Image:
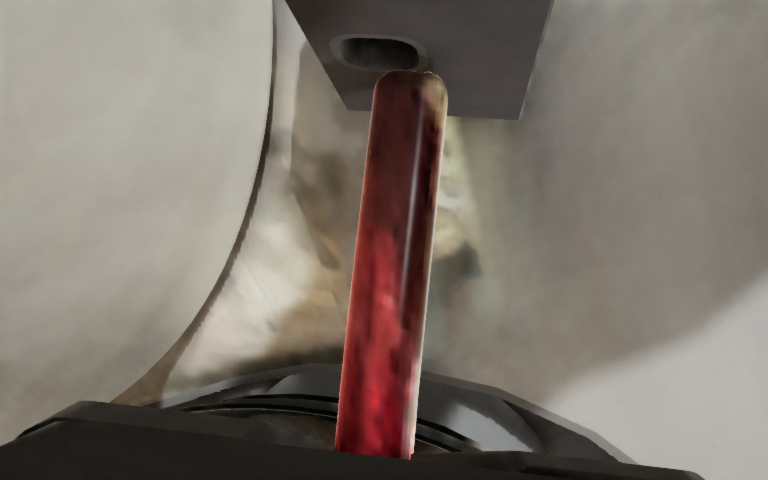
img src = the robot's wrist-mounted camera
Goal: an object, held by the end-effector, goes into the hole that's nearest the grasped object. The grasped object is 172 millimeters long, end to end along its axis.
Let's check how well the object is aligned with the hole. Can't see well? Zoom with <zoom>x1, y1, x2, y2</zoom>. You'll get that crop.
<zoom>260, 20, 590, 350</zoom>
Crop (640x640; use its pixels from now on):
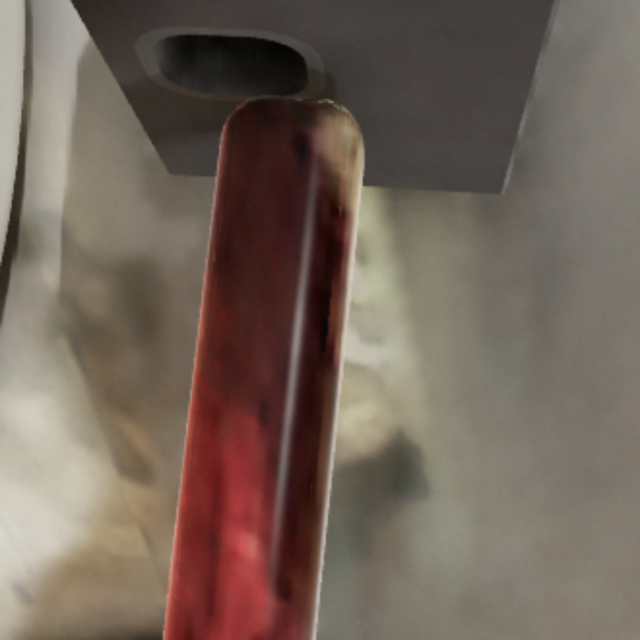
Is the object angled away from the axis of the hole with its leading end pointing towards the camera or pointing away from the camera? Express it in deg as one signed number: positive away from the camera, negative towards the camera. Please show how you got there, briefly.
If it were straight, the object would be seen about 68° from end-on
It's seen about 69° from end-on
Its back end leans 69 - 68 = 1° away from the camera, so its leading end points towards the camera
Answer: -1
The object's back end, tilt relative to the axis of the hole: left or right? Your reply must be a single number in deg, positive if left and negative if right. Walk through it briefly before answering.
Leading end at [297, 106]
50 mm back along its center line: [250, 567]
If it were straight, that would be at [247, 567]
The difference has a component of 3.3 px right
At about 9.6 px/mm, that's 3.3 / 9.6 = 0.3 mm
Its back end leans asin(0.3 / 50) = 0° that way
Answer: 0
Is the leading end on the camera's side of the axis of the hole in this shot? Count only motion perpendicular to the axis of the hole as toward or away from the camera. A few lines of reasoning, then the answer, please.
Leading end at [297, 106], hole at [231, 67]
Gap along the axis ≈ 2.8 mm
Pushed straight in, it lands at [300, 81]
Its miss has a component of 6.4 px away from the camera
Scale that way ≈ 3.91 px/mm
Offset = 6.4 / 3.91 = 1.6 mm
Answer: no
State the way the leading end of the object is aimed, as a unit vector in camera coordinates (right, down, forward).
[0.10, -0.99, 0.09]
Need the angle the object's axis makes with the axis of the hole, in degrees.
1 degree
